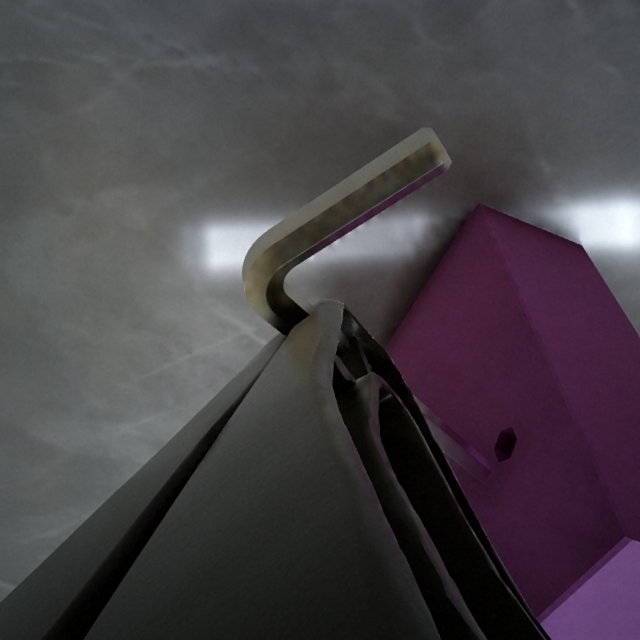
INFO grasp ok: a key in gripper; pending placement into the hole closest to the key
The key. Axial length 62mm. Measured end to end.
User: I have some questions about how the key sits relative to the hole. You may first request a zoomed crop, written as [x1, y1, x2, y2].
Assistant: [350, 380, 550, 580]
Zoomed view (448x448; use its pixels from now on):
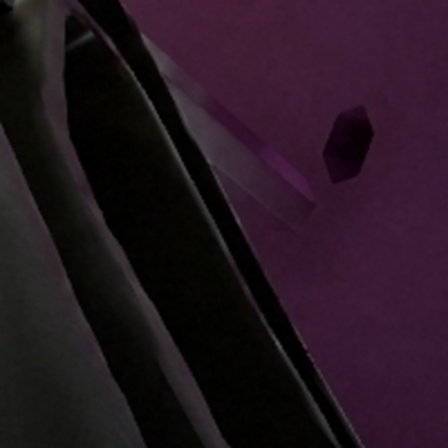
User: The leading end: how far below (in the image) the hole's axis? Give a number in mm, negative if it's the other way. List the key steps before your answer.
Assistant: Leading end at [288, 206], hole at [347, 144]
Gap along the axis ≈ 3.8 mm
Pushed straight in, it lands at [334, 219]
Its miss has a component of 76.1 px down in the image
Scale that way ≈ 14.18 px/mm
Offset = 76.1 / 14.18 = 5.4 mm
So: 5.4
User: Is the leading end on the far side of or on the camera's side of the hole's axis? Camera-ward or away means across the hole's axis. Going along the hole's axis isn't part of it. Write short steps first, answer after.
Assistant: Leading end at [288, 206], hole at [347, 144]
Gap along the axis ≈ 3.8 mm
Pushed straight in, it lands at [334, 219]
Its miss has a component of 6.6 px towards the camera
Scale that way ≈ 7.89 px/mm
Offset = 6.6 / 7.89 = 0.8 mm
So: Camera's side
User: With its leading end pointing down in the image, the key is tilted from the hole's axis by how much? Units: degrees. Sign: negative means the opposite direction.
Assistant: 13
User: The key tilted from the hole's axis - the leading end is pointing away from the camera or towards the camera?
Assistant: Away
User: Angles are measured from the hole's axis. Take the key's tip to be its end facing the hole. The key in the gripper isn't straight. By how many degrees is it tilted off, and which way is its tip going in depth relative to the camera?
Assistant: 32°, tip away from the camera
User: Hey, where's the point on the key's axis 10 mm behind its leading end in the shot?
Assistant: [230, 155]
